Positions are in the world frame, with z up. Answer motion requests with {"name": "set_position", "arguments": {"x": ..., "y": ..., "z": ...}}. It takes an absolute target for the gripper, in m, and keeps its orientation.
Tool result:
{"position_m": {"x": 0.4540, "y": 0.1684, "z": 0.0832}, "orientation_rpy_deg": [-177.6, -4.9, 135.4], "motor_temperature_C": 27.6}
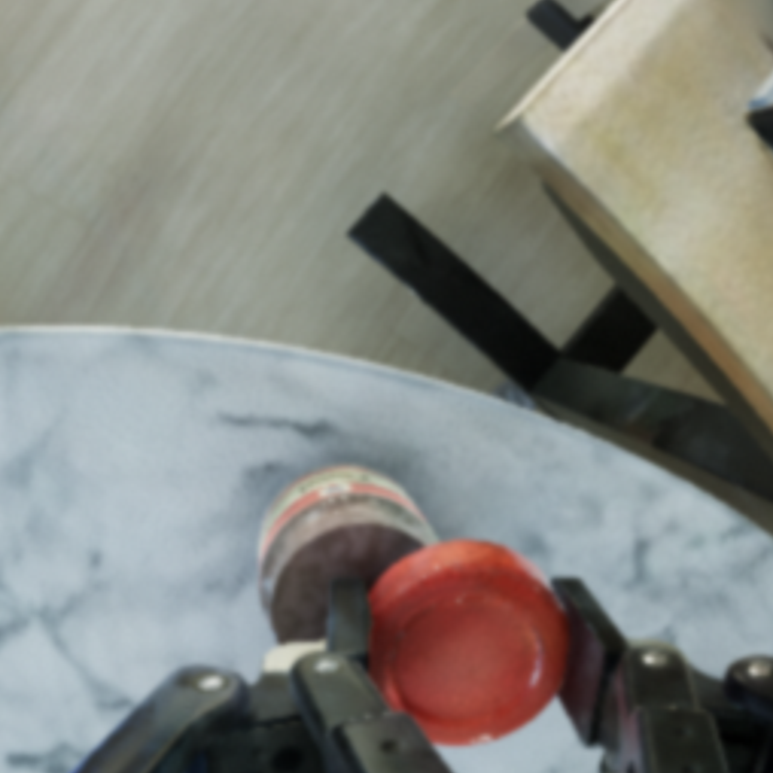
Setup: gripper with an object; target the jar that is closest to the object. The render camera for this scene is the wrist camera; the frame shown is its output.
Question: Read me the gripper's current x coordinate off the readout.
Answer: 0.4540
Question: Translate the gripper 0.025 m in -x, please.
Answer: {"name": "set_position", "arguments": {"x": 0.4290, "y": 0.1684, "z": 0.0832}}
